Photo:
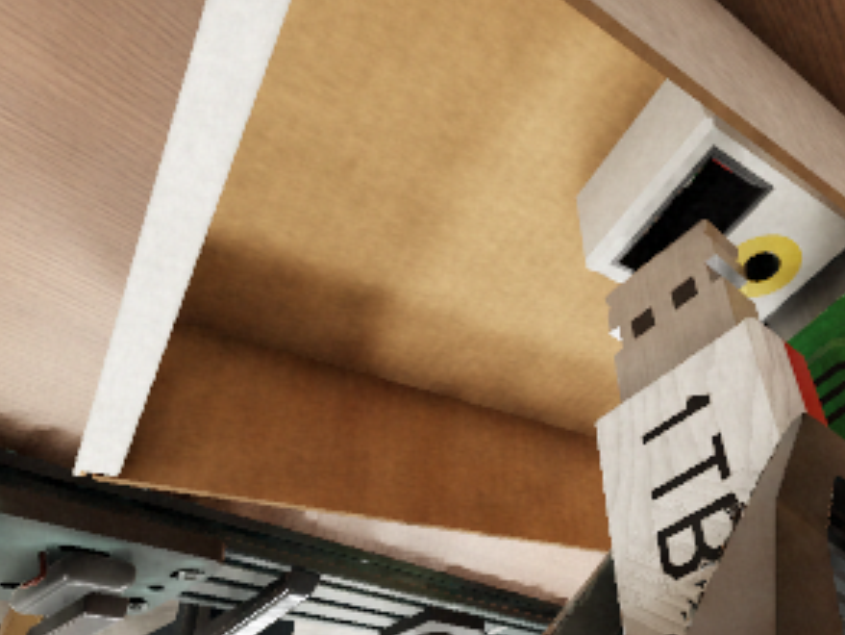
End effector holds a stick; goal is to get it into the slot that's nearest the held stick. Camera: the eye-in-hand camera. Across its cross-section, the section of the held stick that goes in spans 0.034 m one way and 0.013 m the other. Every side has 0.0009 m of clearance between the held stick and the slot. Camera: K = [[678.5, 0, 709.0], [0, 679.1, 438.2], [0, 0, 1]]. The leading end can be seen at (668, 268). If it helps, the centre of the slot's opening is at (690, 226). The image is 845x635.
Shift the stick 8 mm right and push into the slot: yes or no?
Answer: No. Turn the stick 10° counterclockwise, as seen from its back end. Then make that move, and guide it straight in.

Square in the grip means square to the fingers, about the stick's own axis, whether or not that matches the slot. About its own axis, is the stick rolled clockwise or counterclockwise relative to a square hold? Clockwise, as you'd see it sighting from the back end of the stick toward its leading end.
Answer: clockwise

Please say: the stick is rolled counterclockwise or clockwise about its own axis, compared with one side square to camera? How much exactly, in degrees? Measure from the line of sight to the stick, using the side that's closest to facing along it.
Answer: counterclockwise, 31°
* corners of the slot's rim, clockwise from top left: (713, 154), (765, 189), (670, 286), (619, 262)
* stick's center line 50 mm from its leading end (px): (706, 430)
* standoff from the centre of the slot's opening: 12 mm
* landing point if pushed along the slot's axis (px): (660, 235)
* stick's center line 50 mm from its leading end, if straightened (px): (707, 431)
